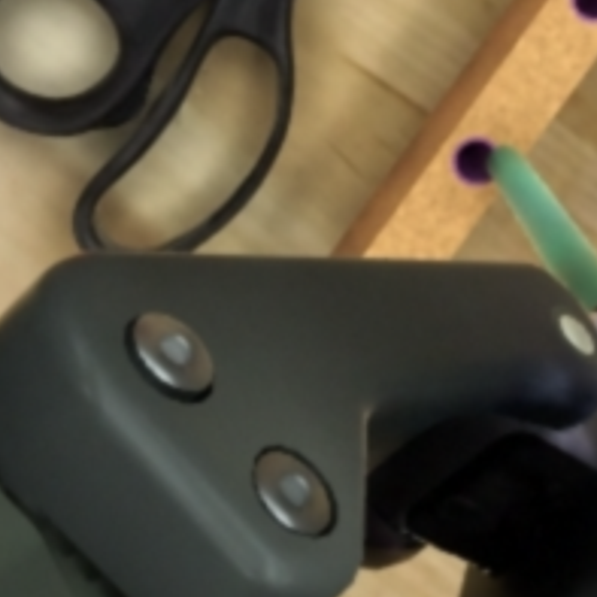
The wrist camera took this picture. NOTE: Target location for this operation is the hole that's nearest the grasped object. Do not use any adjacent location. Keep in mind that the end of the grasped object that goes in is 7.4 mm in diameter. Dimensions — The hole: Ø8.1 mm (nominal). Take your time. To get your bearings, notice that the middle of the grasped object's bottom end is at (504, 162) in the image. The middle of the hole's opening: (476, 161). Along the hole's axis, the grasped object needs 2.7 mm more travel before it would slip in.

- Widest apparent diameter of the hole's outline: 40 px
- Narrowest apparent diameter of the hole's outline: 39 px
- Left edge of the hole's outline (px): (456, 161)
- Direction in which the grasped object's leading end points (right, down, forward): [-0.13, -0.20, 0.97]
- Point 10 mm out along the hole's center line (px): (481, 170)
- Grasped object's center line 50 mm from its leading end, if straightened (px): (539, 213)
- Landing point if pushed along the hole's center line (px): (502, 159)
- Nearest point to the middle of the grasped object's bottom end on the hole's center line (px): (477, 163)
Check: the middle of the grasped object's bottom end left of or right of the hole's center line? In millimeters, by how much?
Right, 5.3 mm
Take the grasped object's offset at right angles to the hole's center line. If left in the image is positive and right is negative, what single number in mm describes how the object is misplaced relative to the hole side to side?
-5.3 mm
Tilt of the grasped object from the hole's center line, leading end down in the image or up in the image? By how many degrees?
0°
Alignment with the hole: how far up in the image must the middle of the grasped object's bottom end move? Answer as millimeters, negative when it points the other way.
-0.2
